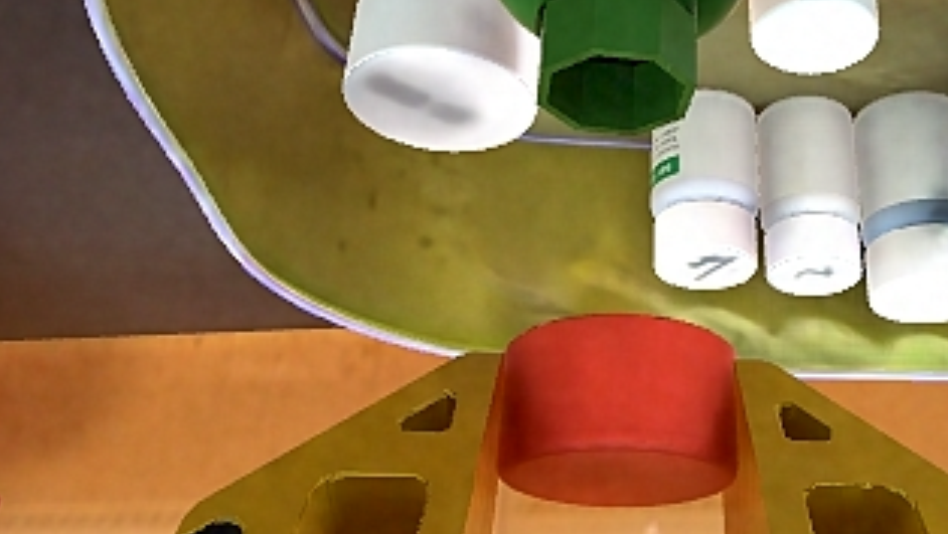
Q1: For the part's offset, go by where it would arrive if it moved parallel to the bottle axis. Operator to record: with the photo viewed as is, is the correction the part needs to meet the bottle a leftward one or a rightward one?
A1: Leftward
